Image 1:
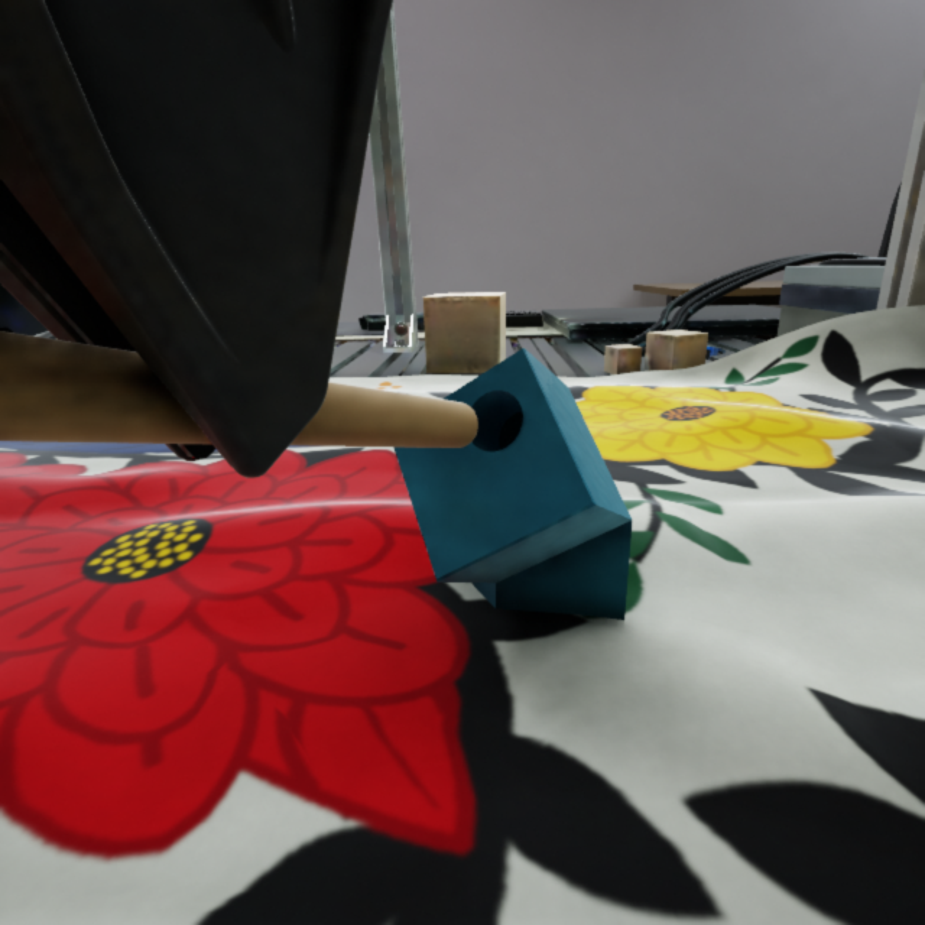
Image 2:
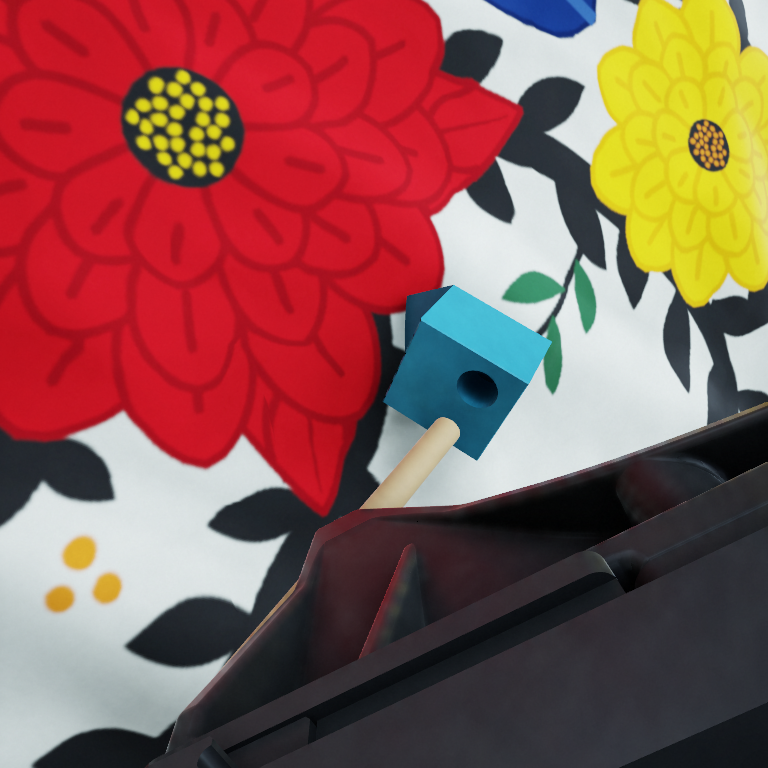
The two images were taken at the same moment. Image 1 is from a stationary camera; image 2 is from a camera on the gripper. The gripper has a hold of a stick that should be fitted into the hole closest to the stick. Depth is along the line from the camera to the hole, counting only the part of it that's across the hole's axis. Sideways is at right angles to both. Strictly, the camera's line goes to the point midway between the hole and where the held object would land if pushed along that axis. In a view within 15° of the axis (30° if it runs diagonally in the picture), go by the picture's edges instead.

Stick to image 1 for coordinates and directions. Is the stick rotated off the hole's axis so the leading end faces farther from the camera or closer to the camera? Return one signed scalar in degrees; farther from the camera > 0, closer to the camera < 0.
+5
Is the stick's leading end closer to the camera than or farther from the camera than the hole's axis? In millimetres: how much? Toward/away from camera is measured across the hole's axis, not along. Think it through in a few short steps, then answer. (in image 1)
Image 1: leading end at x=459, y=425, hole at x=494, y=420
Image 2: leading end at x=448, y=427, hole at x=477, y=389
Let g be the gap along the axis, d the offset away from image 1's camera, and s the offset downward in image 1
s ≈ 3.6 mm
In image 1 it looks 4.7 mm out along the axis: 0.51 g + 0.86 d - 0.03 s = 4.7
In image 2 it looks 12.9 mm out along the axis: 0.59 g - 0.63 d + 0.5 s = 12.9
Solving: g = 15.2 mm, d = -3.4 mm
Final answer: 3.4 mm closer
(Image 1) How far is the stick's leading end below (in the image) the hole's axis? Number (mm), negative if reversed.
+3.6
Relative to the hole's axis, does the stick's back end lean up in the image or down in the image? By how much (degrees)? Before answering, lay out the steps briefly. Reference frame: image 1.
Leading end at x=459, y=425
50 mm back along its center line: x=194, y=403
If it were straight, that would be at x=200, y=299
The difference has a component of 92.5 px down in the image
At about 10.44 px/mm, that's 92.5 / 10.44 = 8.9 mm
Its back end leans asin(8.9 / 50) = 10° that way, so its leading end points up in the image
Final answer: 10° down
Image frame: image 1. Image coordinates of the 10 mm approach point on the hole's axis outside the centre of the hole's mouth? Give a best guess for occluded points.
x=469, y=407
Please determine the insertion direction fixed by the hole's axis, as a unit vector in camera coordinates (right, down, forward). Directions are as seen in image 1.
[0.49, 0.19, 0.85]
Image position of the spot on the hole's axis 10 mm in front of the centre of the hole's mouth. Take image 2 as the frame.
x=465, y=407
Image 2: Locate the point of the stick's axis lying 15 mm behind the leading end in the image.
x=419, y=462
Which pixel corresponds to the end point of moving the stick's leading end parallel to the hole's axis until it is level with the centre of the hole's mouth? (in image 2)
x=467, y=399
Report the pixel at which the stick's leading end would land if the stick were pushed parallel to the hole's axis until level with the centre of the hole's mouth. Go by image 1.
x=498, y=444
